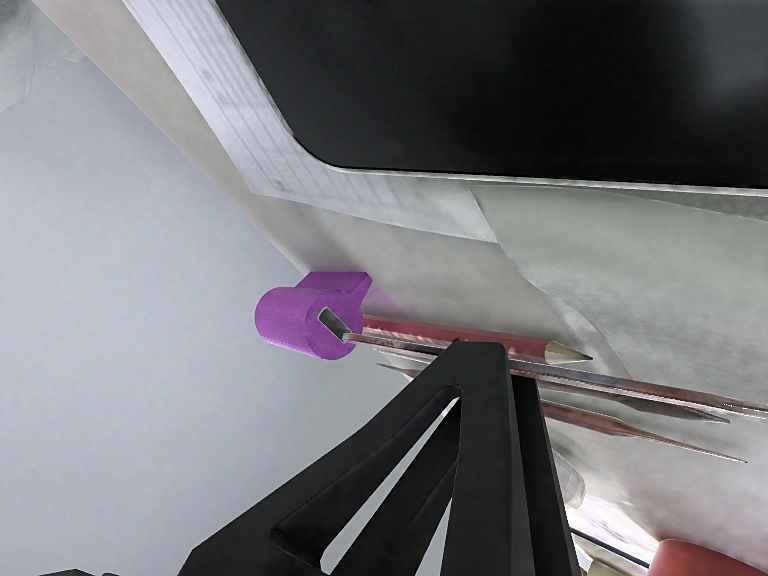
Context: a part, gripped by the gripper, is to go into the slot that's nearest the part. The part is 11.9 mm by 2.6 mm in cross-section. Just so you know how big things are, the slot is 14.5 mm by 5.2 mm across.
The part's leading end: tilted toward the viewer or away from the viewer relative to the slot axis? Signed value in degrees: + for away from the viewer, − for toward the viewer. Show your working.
If it were straight, the part would be seen about 35° from end-on
It's seen about 41° from end-on
Its tail end leans 41 - 35 = 6° away from the viewer, so its leading end points toward the viewer
=> -6
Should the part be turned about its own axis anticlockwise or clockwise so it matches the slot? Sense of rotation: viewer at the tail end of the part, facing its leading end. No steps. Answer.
clockwise
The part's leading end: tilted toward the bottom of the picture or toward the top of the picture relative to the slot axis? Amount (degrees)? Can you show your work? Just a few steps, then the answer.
Leading end at [346, 337]
50 mm back along its center line: [464, 358]
If it were straight, that would be at [451, 360]
The difference has a component of 4.0 px toward the top of the picture
At about 3.75 px/mm, that's 4.0 / 3.75 = 1.1 mm
Its tail end leans asin(1.1 / 50) = 1° that way, so its leading end points toward the bottom of the picture
=> 1 degree down
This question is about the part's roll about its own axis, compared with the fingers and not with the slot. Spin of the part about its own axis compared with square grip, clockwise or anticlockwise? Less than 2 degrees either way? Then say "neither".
anticlockwise
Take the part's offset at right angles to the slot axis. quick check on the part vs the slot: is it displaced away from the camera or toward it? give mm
away from the camera, 4.0 mm
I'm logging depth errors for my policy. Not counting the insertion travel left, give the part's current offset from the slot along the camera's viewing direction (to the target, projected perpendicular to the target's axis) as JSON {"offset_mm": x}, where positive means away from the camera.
{"offset_mm": 4.0}
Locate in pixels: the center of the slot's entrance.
[335, 325]
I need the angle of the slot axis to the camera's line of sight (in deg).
33
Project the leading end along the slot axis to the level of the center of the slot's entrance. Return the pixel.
[342, 337]
